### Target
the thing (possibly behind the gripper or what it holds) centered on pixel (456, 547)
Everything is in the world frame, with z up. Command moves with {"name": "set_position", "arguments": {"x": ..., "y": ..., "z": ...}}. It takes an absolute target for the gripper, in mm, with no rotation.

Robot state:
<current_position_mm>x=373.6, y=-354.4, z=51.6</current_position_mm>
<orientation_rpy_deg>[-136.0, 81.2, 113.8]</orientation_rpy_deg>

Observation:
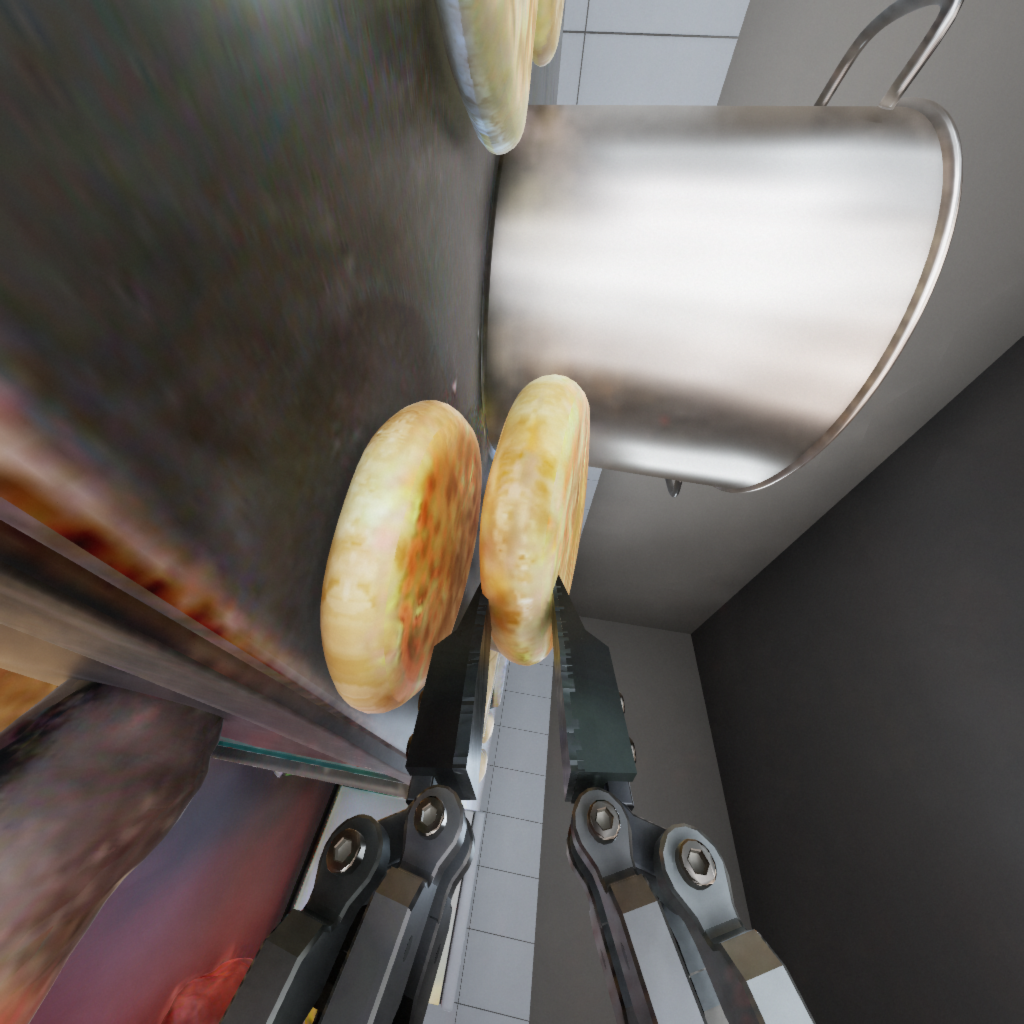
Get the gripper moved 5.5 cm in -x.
{"name": "set_position", "arguments": {"x": 318.6, "y": -354.4, "z": 51.6}}
